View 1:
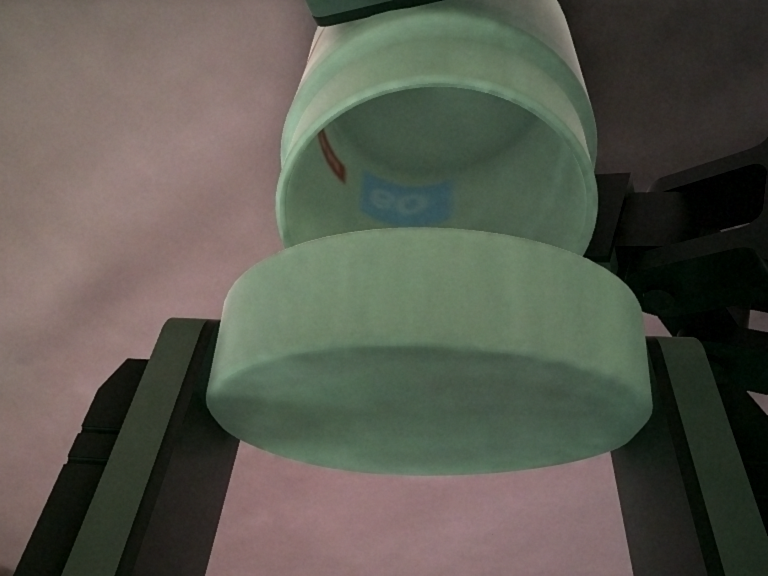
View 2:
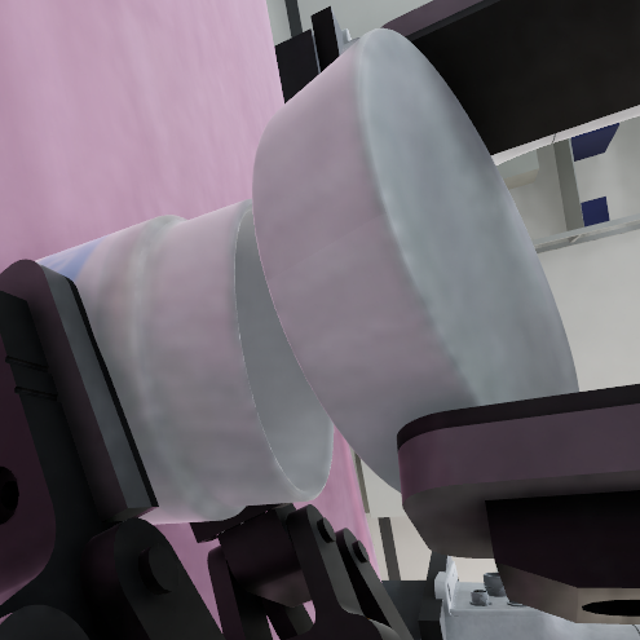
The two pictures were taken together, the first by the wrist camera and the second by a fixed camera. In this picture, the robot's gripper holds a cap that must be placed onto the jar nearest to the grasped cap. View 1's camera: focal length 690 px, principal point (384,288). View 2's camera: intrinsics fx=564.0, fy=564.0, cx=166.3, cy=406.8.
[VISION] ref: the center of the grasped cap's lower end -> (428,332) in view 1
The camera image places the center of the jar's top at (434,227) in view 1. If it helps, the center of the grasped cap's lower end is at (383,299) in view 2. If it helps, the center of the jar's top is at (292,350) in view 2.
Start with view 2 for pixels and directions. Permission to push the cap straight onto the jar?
No. Tilt the cap's tail end 11° down in the image and 15° away from the camera, pivoting on its leading end. Move the cap 4.2 mm down in the image and 4.9 mm away from the camera. Then slide it straight on.
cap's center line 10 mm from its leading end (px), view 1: (427,403)
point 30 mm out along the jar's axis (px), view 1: (430,394)
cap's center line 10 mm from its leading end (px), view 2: (460,264)
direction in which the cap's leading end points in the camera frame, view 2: [-0.66, 0.28, 0.70]
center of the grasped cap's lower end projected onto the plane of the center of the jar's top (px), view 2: (277,324)
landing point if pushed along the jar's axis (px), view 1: (431,260)
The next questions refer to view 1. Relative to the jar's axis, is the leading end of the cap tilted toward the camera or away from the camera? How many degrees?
toward, 19°
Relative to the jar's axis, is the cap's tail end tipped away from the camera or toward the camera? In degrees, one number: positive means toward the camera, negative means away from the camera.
-19
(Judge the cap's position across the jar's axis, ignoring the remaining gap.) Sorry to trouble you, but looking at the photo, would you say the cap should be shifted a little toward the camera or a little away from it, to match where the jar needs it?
toward
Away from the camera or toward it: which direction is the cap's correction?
Toward the camera.
